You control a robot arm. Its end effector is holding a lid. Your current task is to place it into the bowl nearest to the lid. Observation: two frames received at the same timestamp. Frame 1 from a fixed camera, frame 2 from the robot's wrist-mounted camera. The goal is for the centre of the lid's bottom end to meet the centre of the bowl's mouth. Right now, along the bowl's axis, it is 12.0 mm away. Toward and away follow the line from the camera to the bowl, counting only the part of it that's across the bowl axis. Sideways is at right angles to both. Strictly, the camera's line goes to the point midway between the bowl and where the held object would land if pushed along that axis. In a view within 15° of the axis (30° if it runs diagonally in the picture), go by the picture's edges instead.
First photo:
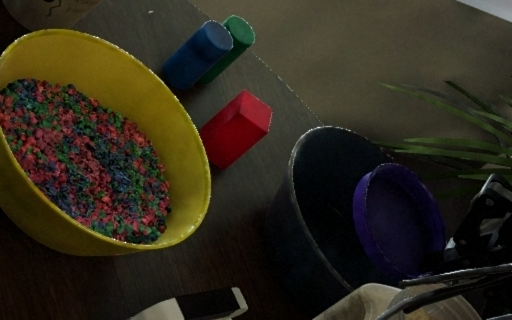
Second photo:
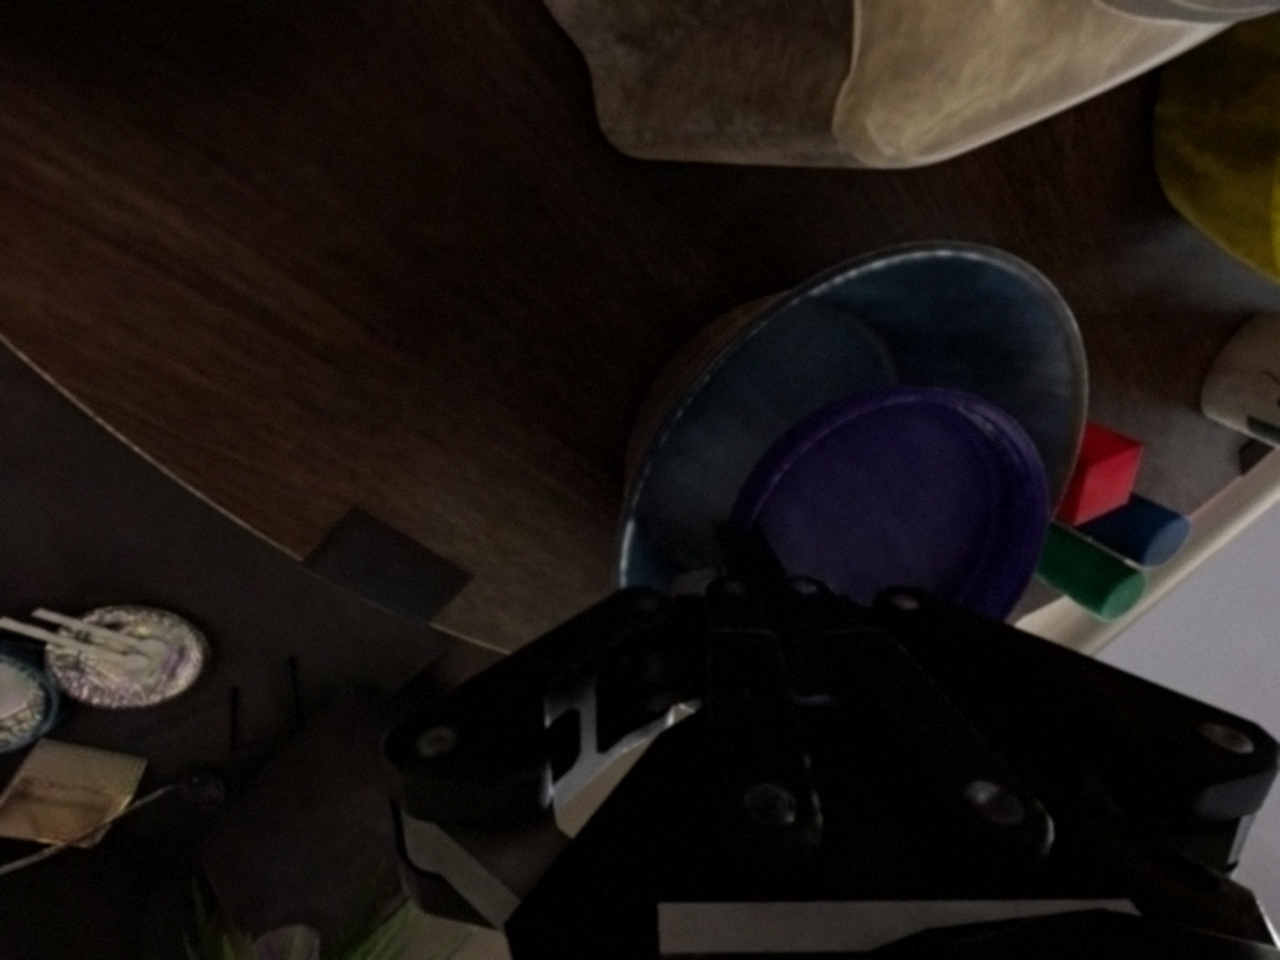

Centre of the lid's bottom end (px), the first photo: (391, 226)
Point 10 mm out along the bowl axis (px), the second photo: (886, 544)
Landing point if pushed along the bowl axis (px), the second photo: (841, 516)
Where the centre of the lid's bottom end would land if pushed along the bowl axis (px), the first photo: (381, 234)
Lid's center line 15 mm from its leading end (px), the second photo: (895, 559)
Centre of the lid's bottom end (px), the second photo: (866, 536)
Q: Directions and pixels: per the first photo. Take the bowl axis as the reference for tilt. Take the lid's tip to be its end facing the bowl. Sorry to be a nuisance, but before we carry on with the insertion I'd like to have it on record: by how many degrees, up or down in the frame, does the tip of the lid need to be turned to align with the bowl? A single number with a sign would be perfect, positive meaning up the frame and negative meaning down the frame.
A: -11°
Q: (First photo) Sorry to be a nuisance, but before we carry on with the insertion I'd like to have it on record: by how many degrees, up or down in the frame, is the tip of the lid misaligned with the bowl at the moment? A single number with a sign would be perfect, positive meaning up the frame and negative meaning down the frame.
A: +11°
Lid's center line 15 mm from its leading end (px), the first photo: (406, 221)
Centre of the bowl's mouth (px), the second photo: (865, 527)
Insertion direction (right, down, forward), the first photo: [-0.62, 0.52, 0.58]
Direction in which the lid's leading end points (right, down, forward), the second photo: [-0.19, -0.34, 0.92]
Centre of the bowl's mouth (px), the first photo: (373, 220)
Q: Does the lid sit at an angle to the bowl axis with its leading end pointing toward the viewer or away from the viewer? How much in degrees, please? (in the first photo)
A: Away, 5 degrees
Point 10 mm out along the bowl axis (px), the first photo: (381, 214)
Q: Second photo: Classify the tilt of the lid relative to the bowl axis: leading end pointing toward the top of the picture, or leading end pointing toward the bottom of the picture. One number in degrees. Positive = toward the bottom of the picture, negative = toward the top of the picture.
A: 0
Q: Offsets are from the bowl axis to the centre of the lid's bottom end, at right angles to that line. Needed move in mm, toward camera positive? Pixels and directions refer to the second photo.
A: -12.6 mm
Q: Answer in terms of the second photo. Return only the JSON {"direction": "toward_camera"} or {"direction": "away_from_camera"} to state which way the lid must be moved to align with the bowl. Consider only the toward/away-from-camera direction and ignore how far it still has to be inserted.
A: {"direction": "away_from_camera"}
